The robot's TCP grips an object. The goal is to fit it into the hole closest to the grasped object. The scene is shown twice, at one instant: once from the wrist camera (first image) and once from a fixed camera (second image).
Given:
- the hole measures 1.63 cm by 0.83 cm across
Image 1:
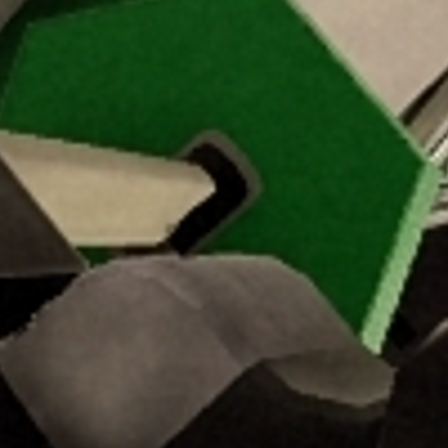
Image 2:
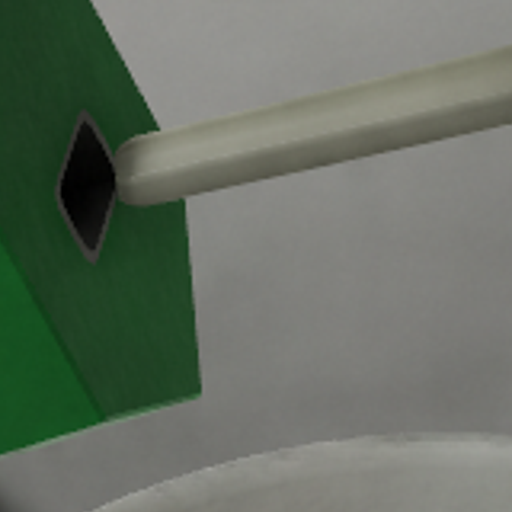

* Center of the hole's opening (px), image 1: (180, 209)
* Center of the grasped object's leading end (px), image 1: (184, 205)
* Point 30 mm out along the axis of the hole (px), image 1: (98, 207)
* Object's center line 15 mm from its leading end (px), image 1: (112, 200)
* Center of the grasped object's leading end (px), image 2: (117, 176)
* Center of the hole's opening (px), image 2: (88, 185)
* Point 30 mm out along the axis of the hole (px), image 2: (345, 101)
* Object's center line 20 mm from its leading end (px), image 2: (303, 132)
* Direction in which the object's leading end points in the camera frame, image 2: [-0.96, 0.23, 0.16]
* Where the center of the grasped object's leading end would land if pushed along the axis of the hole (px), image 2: (82, 187)
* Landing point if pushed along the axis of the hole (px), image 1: (193, 206)

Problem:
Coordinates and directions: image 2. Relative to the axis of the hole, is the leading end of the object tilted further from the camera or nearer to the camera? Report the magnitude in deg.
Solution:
14.0° nearer

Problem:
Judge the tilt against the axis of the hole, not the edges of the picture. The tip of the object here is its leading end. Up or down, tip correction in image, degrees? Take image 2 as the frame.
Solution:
Down 4.8°
